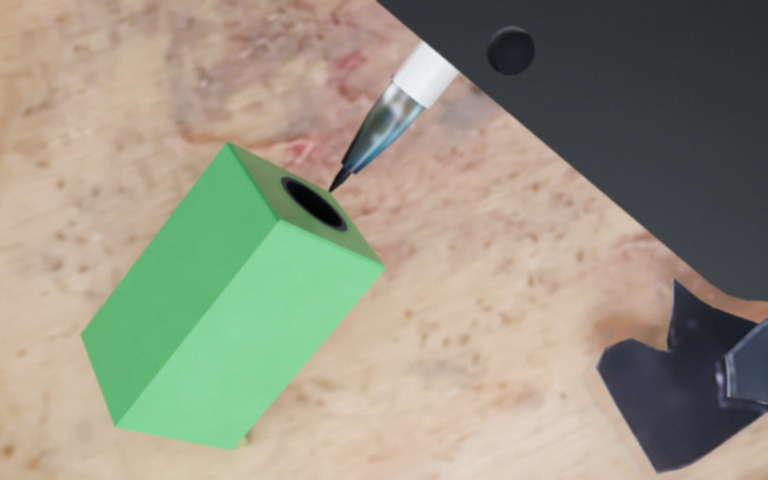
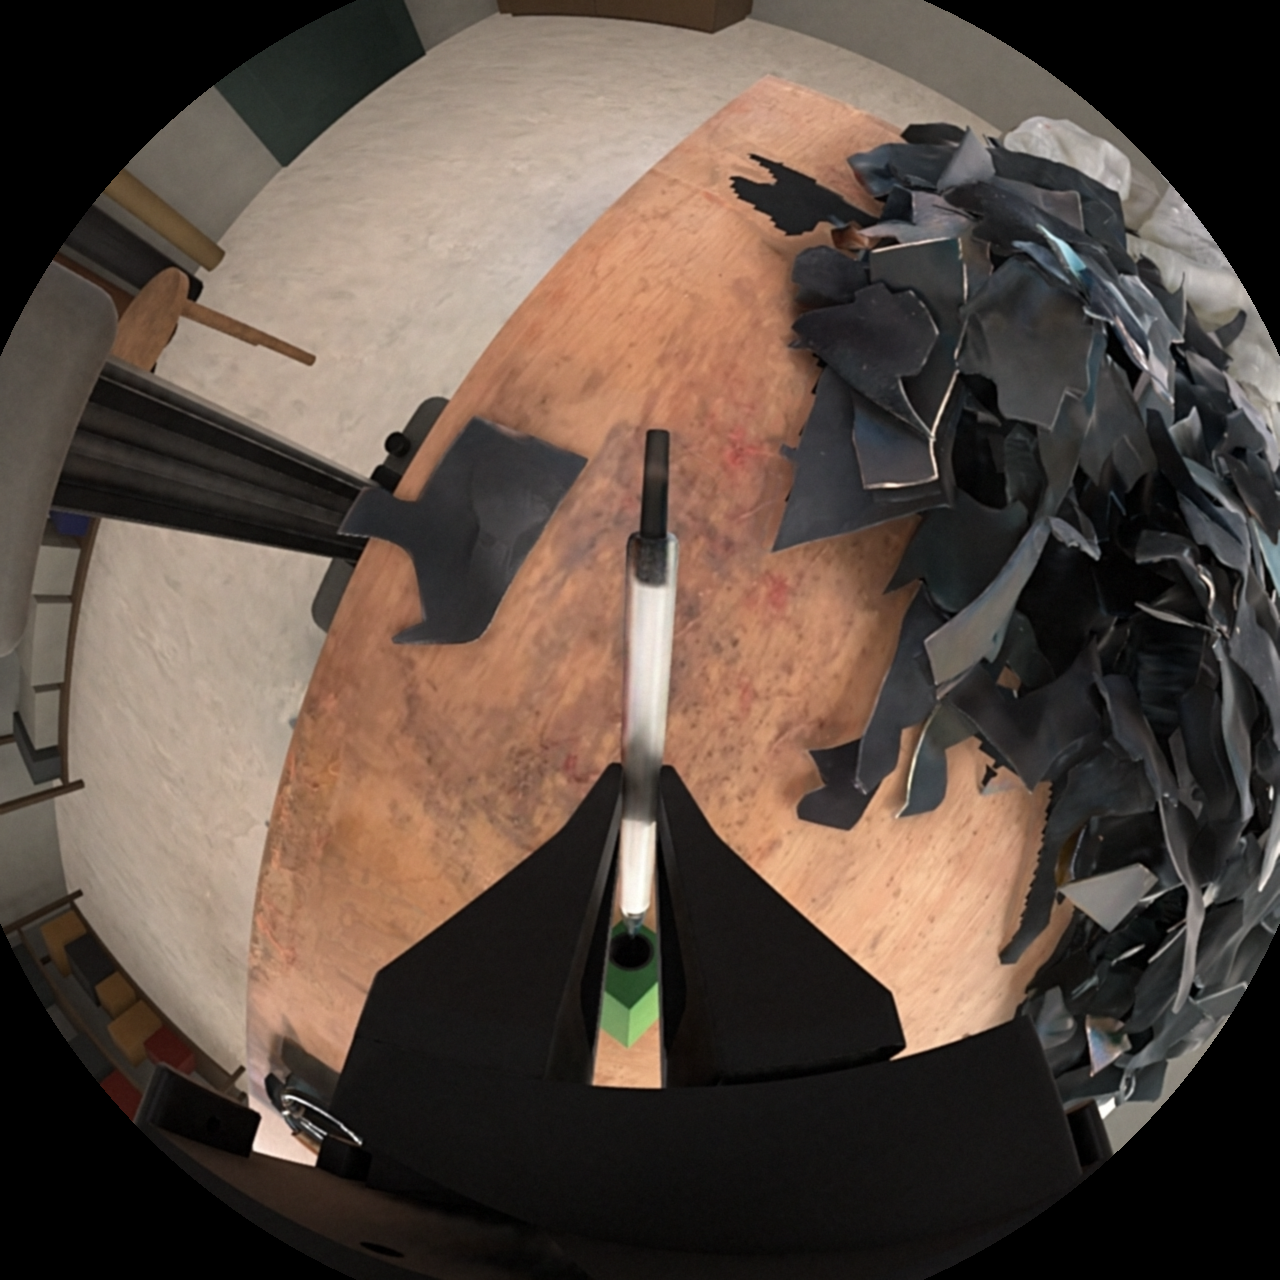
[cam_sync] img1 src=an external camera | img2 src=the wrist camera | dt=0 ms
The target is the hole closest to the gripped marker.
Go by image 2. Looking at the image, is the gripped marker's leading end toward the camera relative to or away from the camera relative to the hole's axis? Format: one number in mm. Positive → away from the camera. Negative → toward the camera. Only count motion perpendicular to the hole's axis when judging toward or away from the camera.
3
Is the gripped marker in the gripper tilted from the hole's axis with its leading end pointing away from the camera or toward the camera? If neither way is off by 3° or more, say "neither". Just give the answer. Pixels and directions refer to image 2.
neither
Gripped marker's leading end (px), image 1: (328, 192)
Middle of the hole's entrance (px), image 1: (314, 204)
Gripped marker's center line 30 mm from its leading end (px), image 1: (426, 72)
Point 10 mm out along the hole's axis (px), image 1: (346, 164)
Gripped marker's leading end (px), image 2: (631, 939)
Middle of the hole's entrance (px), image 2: (630, 950)
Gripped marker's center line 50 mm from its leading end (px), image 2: (636, 850)
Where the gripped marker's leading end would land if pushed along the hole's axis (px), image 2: (631, 942)
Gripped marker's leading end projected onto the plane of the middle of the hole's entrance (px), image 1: (320, 203)
